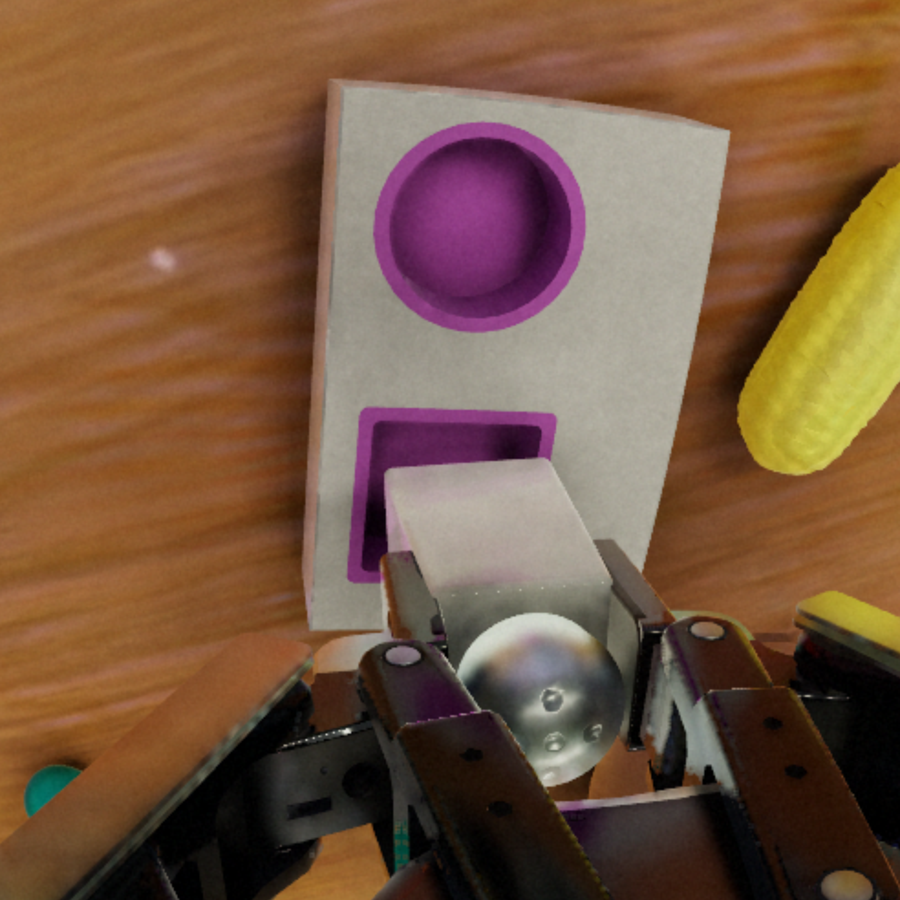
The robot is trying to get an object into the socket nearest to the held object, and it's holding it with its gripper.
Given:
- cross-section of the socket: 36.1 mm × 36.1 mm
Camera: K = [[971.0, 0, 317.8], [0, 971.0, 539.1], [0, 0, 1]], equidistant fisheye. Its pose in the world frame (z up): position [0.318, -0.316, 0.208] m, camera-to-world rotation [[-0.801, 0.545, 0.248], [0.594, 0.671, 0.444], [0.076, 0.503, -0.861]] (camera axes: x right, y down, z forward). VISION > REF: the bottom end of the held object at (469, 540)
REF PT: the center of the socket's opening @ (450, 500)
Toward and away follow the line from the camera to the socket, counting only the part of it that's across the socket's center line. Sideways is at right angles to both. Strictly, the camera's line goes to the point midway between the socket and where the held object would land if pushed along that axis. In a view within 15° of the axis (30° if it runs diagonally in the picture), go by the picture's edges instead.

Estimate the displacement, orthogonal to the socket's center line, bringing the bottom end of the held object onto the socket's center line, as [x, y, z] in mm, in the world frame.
[-0.9, -6.4, 0.0]
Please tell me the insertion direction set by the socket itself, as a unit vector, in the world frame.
[0.00, 0.00, -1.00]
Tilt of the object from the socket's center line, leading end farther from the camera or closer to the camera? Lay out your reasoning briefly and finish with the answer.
If it were straight, the object would be seen about 33° from end-on
It's seen about 23° from end-on
Its rear end leans 33 - 23 = 10° closer to the camera, so its leading end points farther from the camera
=> Farther
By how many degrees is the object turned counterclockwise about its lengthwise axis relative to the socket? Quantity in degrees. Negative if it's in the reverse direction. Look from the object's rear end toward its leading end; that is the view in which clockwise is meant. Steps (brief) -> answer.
Across its leading end, its midline runs from (387, 546) to (549, 534)
Matched to the socket, that would run from (387, 537) to (548, 543)
So it's rolled about 7° counterclockwise
=> 7
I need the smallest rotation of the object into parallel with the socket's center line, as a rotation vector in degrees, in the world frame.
[-10, 3, 0]
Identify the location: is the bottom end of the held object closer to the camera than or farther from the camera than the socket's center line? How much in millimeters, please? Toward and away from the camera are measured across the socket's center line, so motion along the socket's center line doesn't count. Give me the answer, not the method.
Farther, 6.4 mm
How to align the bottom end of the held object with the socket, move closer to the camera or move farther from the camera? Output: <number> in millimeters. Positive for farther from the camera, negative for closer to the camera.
-6.4
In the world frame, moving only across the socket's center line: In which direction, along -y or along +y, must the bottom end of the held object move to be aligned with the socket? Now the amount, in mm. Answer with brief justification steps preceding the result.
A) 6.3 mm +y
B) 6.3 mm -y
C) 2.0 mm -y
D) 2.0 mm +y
Move right ≈ -0.5 mm, along [-0.97, 0.22, 0.00]
Move farther from the camera ≈ -6.4 mm, along [0.22, 0.97, 0.00]
y: -0.5 × 0.22 + -6.4 × 0.97 = -6.3 mm
=> B
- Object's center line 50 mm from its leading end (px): (516, 649)
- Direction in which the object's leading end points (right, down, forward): [-0.01, -0.36, 0.93]
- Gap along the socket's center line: 7.6 mm
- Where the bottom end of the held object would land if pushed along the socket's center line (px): (462, 522)
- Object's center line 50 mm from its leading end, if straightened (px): (529, 689)
